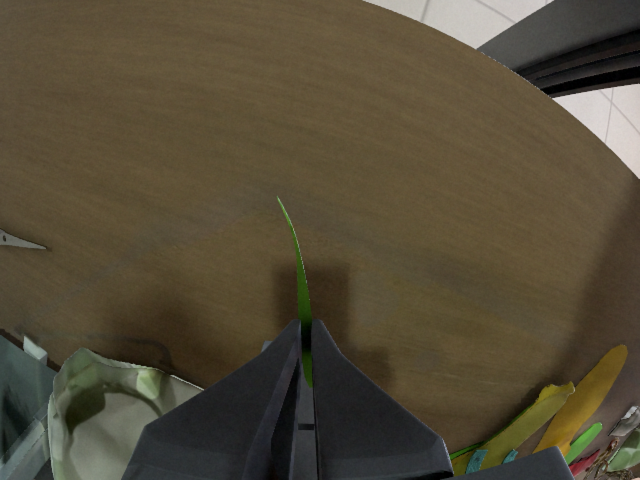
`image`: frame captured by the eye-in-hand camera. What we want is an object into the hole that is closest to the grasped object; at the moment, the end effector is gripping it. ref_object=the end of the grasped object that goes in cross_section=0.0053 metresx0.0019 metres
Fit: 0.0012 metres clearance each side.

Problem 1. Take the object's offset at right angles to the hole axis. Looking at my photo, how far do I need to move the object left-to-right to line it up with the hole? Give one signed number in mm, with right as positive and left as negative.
-2.2 mm
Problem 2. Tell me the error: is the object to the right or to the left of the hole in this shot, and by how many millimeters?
To the right, 2.2 millimeters
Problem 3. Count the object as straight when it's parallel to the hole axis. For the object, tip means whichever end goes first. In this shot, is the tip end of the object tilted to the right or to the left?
It's tilted to the right.
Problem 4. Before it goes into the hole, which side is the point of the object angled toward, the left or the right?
It's angled toward the right.
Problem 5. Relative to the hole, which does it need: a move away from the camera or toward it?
toward
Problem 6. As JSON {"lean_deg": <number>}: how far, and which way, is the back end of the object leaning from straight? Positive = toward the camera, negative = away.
{"lean_deg": 5}
